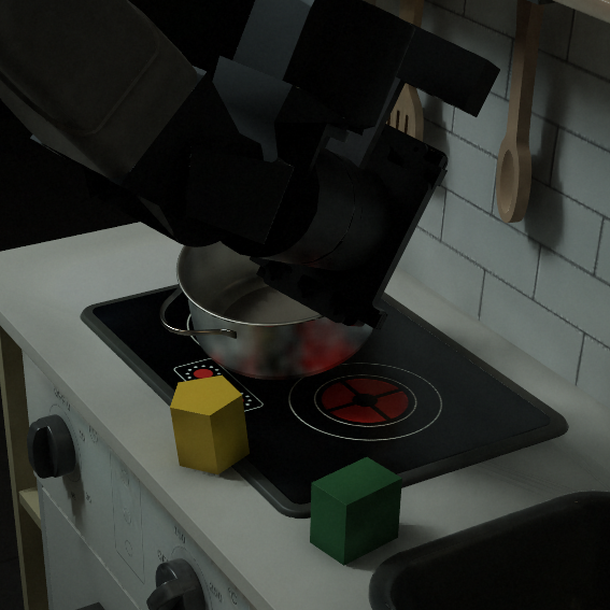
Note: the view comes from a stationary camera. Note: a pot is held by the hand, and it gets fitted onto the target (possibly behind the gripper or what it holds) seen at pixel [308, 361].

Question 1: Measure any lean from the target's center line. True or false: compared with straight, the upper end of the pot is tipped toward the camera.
True
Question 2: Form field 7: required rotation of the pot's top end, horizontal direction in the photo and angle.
Right, 5°
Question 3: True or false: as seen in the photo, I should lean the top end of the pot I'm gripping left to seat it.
False
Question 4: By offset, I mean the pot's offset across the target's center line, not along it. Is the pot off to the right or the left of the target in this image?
The left
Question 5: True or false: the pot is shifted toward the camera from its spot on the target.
False
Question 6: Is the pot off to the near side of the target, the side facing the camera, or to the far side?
far
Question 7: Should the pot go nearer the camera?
Yes
